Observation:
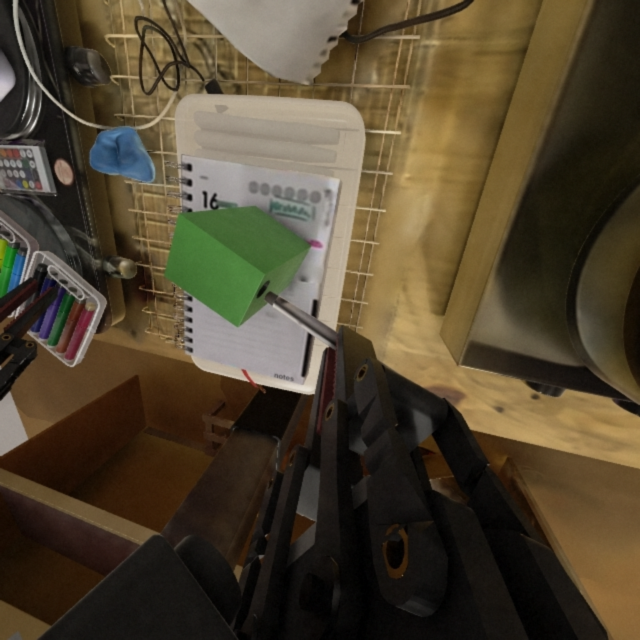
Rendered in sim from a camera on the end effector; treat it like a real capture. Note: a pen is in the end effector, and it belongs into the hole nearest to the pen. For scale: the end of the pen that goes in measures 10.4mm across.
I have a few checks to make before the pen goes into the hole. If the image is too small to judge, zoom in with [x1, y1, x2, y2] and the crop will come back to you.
[220, 250, 320, 350]
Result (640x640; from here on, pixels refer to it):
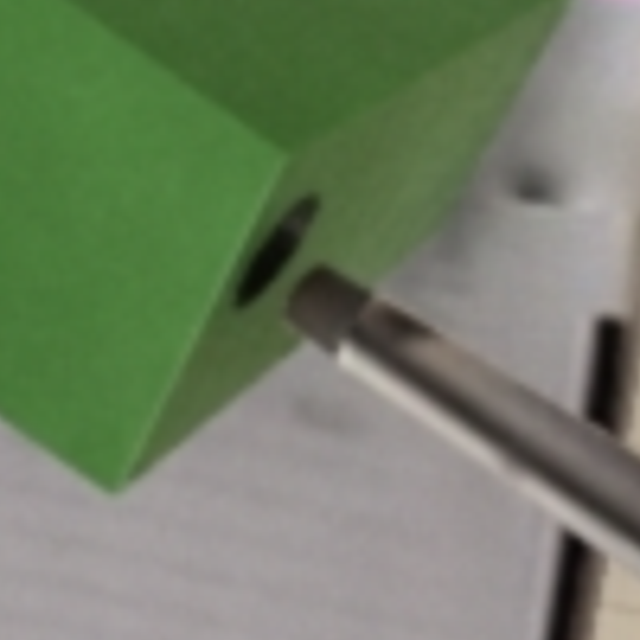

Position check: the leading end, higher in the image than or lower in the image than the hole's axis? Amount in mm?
lower, 2 mm

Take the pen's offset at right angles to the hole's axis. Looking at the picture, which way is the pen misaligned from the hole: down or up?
Down

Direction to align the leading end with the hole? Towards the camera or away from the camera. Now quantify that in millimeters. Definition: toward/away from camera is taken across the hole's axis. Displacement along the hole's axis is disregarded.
Unclear from this view: somewhere between 2 mm towards and 11 mm away. I'd look again from closer, or from another side.
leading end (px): x=300, y=289
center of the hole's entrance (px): x=276, y=252
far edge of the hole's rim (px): x=287, y=260
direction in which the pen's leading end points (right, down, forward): [-0.83, -0.55, 0.00]
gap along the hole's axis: 5 mm
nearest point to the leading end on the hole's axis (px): x=319, y=282
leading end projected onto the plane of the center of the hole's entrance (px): x=255, y=257
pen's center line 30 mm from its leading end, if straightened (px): x=542, y=460
